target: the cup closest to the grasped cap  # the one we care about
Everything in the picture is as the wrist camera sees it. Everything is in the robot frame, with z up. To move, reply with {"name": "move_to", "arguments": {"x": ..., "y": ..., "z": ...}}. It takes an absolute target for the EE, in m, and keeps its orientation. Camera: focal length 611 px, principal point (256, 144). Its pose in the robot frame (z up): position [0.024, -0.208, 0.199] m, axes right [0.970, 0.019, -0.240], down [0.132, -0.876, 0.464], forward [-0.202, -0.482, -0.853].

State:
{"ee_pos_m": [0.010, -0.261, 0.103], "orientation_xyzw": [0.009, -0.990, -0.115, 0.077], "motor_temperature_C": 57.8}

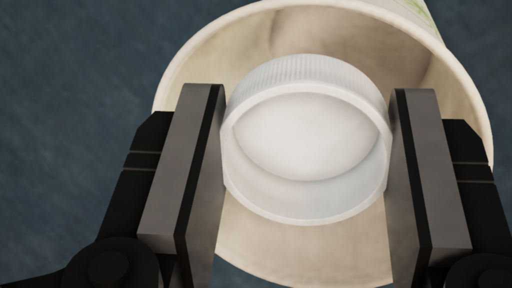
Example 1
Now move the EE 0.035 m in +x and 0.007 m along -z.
{"name": "move_to", "arguments": {"x": 0.045, "y": -0.261, "z": 0.096}}
